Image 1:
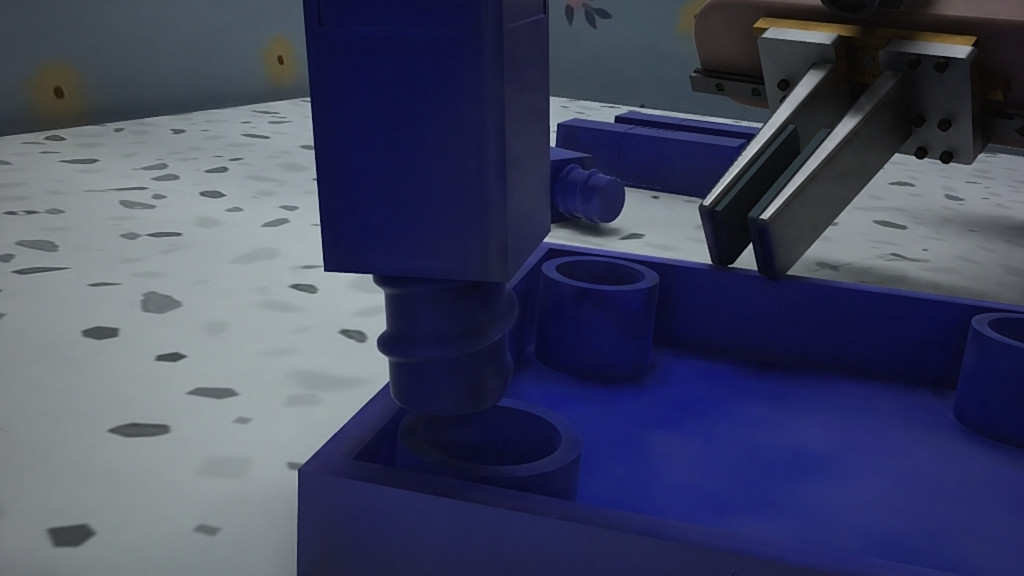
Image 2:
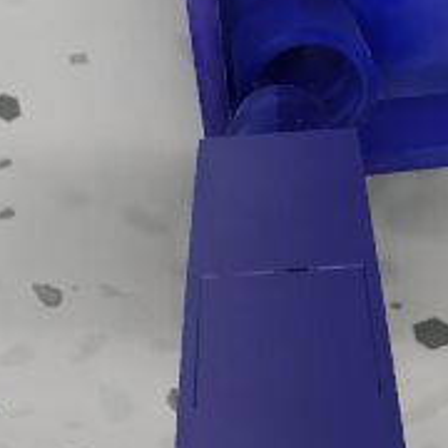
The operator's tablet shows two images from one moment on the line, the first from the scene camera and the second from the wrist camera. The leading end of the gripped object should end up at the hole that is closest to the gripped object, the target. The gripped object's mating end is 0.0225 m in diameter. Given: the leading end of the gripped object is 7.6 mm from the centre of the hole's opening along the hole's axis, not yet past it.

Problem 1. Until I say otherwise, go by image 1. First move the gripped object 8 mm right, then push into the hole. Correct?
No. Tilt the gripped object's back end 5.3 degrees right, pivoting on its leading end. Then make that move, and slide it straight in.
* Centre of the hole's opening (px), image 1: (491, 433)
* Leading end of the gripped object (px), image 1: (450, 391)
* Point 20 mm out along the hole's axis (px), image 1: (498, 326)
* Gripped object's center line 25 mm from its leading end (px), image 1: (444, 253)
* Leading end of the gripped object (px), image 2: (281, 122)
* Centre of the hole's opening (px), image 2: (308, 92)
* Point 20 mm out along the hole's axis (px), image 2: (320, 139)
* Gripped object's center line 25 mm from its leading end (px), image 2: (283, 192)
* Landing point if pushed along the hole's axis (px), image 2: (277, 105)
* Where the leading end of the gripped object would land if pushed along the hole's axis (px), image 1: (447, 431)
